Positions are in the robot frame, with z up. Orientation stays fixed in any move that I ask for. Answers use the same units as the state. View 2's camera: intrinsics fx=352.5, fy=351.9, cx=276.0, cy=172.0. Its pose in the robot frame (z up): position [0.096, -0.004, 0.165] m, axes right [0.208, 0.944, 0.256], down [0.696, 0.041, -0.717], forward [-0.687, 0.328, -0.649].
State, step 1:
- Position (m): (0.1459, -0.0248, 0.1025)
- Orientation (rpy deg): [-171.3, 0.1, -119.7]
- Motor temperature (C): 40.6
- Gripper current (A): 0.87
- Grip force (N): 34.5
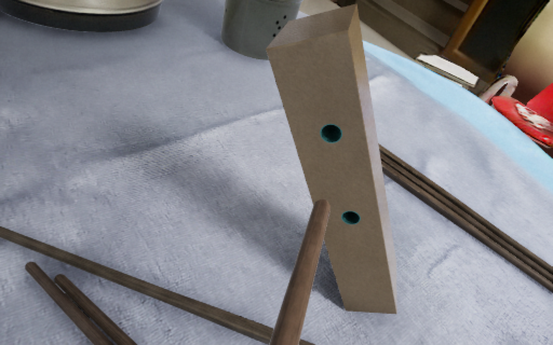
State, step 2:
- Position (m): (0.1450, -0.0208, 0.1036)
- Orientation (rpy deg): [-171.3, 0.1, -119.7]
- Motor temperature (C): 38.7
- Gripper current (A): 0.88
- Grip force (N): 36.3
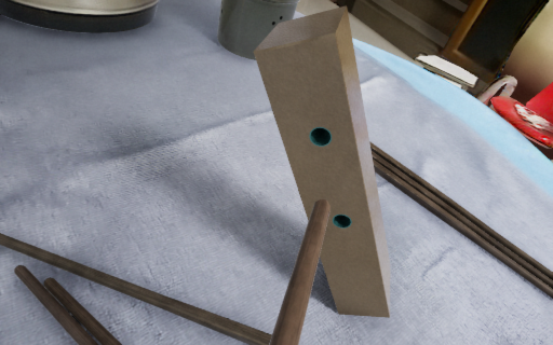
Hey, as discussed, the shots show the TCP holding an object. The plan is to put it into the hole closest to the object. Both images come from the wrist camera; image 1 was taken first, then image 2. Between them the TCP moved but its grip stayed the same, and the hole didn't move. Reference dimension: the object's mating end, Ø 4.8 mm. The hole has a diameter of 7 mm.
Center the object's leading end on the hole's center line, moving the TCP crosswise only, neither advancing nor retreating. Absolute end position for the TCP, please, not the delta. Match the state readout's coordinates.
(0.1425, -0.0256, 0.1007)
